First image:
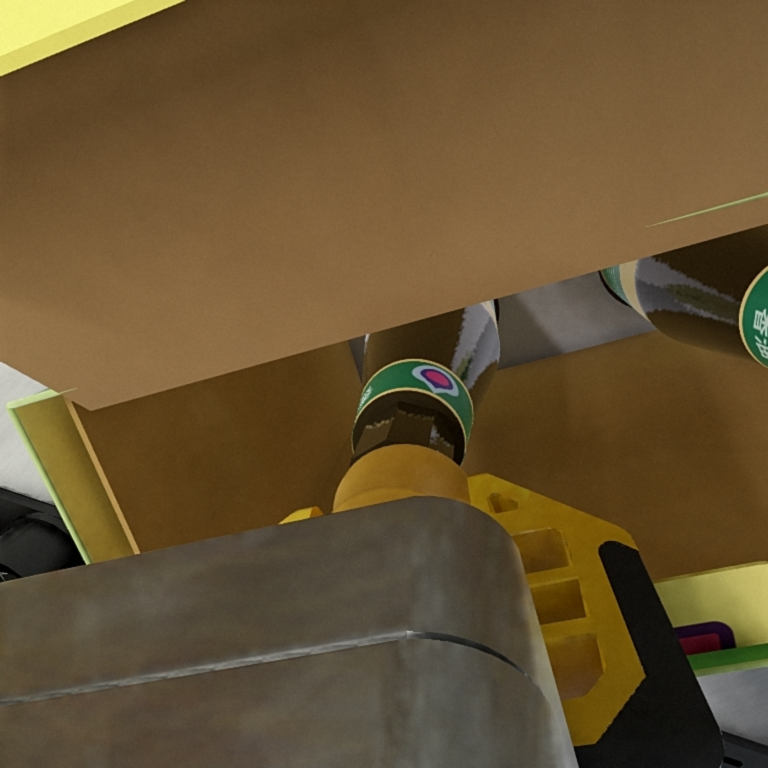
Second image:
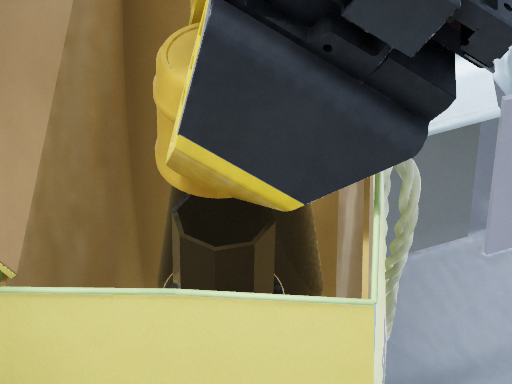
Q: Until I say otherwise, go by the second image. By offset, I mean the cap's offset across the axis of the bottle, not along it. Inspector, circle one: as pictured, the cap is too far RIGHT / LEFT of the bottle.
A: Left

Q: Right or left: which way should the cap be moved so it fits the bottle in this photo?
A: right

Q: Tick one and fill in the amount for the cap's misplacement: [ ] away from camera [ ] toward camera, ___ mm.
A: Away from camera, 5 mm
